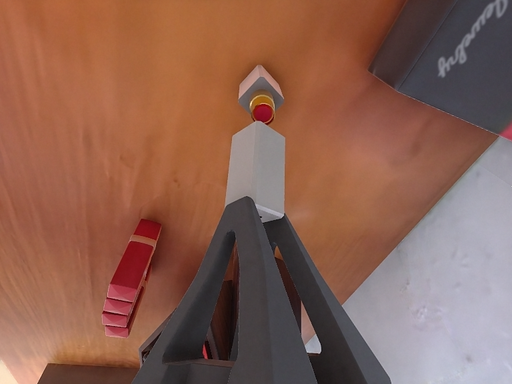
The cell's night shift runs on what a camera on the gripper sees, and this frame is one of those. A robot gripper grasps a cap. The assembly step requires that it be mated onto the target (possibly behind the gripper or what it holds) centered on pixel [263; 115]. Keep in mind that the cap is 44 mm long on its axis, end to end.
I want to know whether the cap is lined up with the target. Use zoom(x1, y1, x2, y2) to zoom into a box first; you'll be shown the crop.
zoom(170, 60, 330, 220)
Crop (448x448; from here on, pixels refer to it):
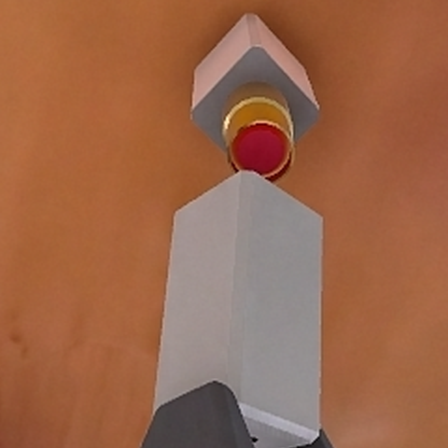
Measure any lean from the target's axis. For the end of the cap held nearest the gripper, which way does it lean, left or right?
left
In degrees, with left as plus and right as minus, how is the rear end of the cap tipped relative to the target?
+8°
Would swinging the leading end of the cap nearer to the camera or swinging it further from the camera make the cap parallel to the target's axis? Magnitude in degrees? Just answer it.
30 degrees further
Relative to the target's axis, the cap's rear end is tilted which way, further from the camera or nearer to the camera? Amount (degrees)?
30 degrees further
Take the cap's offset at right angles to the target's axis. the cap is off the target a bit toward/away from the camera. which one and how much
away, 8.7 mm
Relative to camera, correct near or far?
Near
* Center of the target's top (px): [260, 154]
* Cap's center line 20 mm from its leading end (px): [242, 311]
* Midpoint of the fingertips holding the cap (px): [241, 413]
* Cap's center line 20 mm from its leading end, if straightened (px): [252, 269]
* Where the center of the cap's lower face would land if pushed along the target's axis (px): [246, 198]
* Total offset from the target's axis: 9.4 mm
